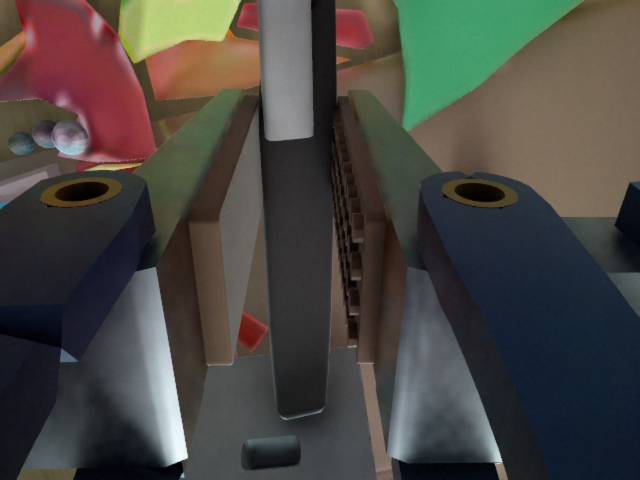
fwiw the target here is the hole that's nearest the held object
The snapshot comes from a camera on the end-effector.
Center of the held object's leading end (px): [300, 407]
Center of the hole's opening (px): [270, 452]
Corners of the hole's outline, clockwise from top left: [242, 440], [300, 434], [301, 465], [240, 471]
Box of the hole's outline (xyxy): [240, 434, 301, 471]
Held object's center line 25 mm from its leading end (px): [300, 354]
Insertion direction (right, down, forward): [0.08, 0.79, 0.61]
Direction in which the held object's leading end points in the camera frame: [-0.02, 0.79, 0.62]
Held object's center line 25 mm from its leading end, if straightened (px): [291, 353]
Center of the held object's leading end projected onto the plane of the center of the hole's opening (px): [301, 413]
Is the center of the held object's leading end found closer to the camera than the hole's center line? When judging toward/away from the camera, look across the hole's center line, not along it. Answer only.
No
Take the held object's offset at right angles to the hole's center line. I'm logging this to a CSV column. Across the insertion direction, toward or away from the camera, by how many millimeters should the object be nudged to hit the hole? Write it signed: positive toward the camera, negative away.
9.9
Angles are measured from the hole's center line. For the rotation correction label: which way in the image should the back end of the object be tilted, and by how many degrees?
Left, 5°
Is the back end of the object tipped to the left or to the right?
right
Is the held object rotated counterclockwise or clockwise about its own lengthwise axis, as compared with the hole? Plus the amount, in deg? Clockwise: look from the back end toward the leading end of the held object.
10° counterclockwise
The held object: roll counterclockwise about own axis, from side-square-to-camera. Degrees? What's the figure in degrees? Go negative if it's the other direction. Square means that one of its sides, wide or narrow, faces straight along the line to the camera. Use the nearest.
+11
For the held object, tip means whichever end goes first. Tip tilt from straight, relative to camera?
2° away from the camera.
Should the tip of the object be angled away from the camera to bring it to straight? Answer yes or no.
no
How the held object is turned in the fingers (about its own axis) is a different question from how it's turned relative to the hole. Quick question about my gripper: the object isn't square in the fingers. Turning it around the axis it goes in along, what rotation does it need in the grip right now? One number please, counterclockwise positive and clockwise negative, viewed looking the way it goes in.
-13°
